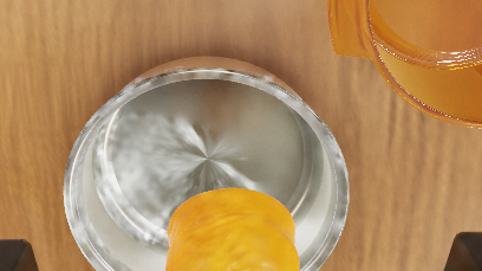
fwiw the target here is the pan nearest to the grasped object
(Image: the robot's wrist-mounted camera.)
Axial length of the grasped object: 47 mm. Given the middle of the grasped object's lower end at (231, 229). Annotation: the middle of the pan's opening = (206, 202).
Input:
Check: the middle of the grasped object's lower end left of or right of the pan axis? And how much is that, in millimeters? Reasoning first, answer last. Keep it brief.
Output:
Leading end at (231, 229), pan at (206, 202)
Gap along the axis ≈ 21.4 mm
Pushed straight in, it lands at (230, 187)
Its miss has a component of 23.5 px right
Scale that way ≈ 2.98 px/mm
Offset = 23.5 / 2.98 = 7.9 mm
So: Right, 7.9 mm
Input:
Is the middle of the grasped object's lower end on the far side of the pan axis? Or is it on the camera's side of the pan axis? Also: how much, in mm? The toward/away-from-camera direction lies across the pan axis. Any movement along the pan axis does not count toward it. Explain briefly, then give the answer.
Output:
Leading end at (231, 229), pan at (206, 202)
Gap along the axis ≈ 21.4 mm
Pushed straight in, it lands at (230, 187)
Its miss has a component of 14.7 px towards the camera
Scale that way ≈ 2.58 px/mm
Offset = 14.7 / 2.58 = 5.7 mm
So: Camera's side, 5.7 mm
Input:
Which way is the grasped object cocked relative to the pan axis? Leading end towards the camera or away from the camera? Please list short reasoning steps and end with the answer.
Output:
If it were straight, the grasped object would be seen about 38° from end-on
It's seen about 52° from end-on
Its tail end leans 52 - 38 = 14° away from the camera, so its leading end points towards the camera
So: Towards
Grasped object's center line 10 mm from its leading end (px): (232, 259)
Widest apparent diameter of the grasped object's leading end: 127 px
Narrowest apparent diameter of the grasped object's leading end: 82 px
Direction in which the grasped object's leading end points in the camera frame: [0.00, -0.52, 0.85]
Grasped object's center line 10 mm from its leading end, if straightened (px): (231, 252)
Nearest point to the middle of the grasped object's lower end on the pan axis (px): (204, 245)
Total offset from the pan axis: 9.7 mm
